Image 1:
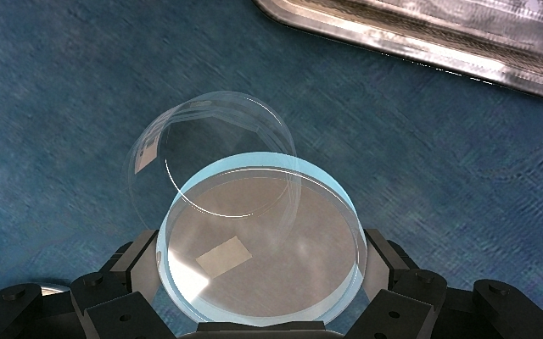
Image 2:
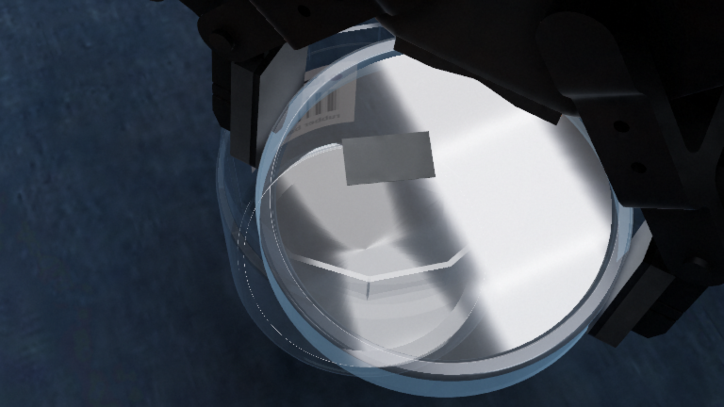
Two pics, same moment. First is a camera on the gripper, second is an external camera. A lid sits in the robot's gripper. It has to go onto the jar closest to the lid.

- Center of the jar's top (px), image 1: (208, 199)
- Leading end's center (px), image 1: (262, 243)
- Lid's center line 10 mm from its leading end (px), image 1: (262, 257)
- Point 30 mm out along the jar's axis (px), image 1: (192, 231)
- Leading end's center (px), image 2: (438, 218)
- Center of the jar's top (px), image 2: (374, 142)
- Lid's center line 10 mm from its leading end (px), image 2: (442, 201)
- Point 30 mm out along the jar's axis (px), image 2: (381, 73)
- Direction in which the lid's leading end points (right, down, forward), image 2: [-0.01, 0.39, 0.92]
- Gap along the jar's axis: 9.0 mm
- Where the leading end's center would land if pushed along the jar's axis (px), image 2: (434, 235)
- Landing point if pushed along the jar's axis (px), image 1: (263, 233)
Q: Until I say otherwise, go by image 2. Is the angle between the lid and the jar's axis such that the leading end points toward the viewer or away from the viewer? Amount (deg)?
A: 4.8 degrees away
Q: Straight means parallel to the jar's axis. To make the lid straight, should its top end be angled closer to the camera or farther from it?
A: It should be angled farther from the camera.
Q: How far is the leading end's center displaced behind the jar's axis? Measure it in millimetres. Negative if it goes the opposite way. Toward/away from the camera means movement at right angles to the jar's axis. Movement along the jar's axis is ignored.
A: -23.2
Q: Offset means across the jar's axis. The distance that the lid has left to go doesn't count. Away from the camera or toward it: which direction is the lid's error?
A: Toward the camera.
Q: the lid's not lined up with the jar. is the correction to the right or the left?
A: to the left
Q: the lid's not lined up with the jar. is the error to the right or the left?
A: to the right
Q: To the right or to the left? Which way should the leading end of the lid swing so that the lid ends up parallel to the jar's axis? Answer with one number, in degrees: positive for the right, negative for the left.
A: -0.6
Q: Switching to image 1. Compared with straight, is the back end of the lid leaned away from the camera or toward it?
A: Away from the camera
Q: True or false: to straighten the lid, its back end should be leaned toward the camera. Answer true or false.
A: true
